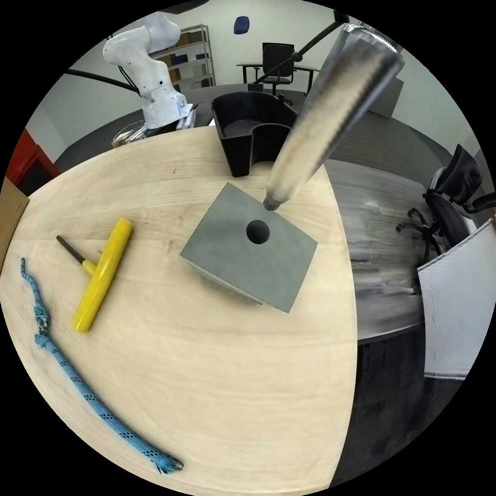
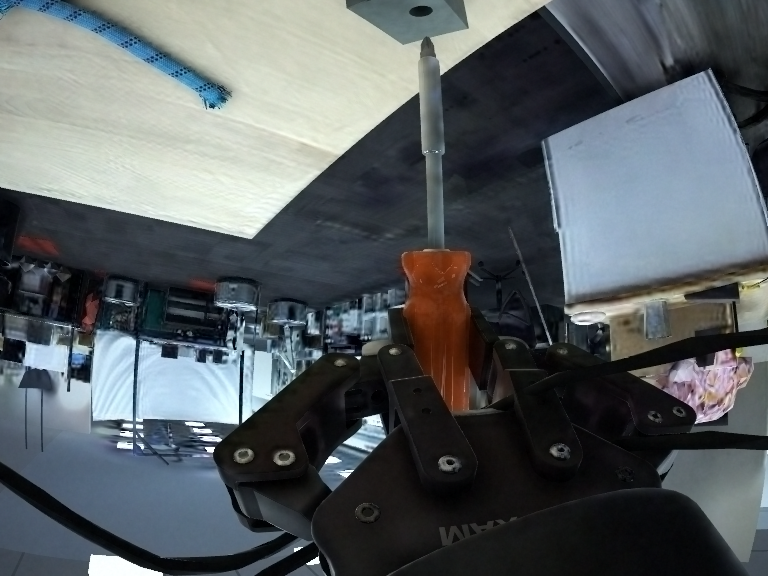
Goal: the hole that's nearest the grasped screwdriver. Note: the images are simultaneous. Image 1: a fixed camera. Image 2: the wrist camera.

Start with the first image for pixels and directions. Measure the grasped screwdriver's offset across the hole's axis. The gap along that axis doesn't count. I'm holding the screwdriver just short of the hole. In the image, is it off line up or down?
up
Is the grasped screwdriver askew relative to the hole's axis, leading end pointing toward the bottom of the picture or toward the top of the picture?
down
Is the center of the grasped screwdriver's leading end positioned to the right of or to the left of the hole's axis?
left
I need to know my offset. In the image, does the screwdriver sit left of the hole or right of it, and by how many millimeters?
Left of it, 3 mm
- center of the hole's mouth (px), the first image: [258, 231]
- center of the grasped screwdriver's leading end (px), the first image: [268, 207]
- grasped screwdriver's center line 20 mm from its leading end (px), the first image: [287, 178]
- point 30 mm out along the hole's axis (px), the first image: [290, 211]
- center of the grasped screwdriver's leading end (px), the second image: [426, 37]
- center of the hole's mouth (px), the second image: [420, 11]
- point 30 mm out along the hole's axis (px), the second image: [428, 61]
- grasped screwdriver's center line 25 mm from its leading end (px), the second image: [429, 81]
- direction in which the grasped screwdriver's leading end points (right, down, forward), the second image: [-0.02, -1.00, -0.07]
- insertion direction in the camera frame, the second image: [-0.10, -0.98, -0.19]
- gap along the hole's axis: 19 mm
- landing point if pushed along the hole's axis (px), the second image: [422, 6]
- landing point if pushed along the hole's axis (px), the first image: [252, 221]
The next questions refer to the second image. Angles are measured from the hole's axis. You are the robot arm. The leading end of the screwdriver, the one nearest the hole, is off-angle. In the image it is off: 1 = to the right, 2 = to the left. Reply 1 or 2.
1
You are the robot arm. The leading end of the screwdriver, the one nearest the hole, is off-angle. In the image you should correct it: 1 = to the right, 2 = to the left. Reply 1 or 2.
2
